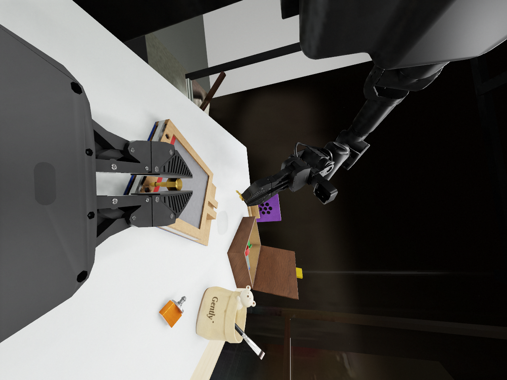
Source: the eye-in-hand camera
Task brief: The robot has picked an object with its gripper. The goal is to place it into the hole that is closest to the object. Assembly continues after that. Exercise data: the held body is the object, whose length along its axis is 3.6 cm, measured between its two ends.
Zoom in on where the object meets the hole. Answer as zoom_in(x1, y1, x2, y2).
zoom_in(100, 140, 200, 240)
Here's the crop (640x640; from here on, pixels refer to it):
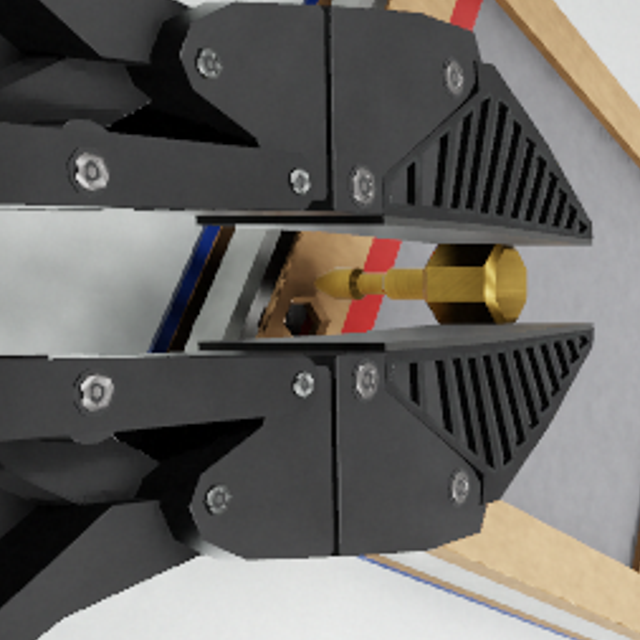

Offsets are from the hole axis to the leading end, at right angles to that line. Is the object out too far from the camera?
Yes

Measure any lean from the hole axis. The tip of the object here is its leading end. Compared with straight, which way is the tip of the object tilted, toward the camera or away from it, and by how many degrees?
Toward the camera, 10.1°

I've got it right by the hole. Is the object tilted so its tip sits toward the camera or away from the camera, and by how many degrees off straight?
Tip toward the camera, 10.1°

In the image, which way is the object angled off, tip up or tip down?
Tip up

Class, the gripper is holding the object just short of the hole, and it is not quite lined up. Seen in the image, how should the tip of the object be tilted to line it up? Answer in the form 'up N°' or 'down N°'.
down 6.9°

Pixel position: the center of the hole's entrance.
(307, 321)

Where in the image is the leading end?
(318, 283)

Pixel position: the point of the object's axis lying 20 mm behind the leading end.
(423, 284)

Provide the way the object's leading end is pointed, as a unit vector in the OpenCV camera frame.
[-1.00, 0.00, 0.03]

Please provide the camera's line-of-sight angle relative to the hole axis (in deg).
45.3

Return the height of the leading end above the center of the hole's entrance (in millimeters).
1.1

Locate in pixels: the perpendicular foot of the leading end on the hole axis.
(312, 320)

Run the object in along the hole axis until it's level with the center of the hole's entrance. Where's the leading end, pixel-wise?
(313, 284)
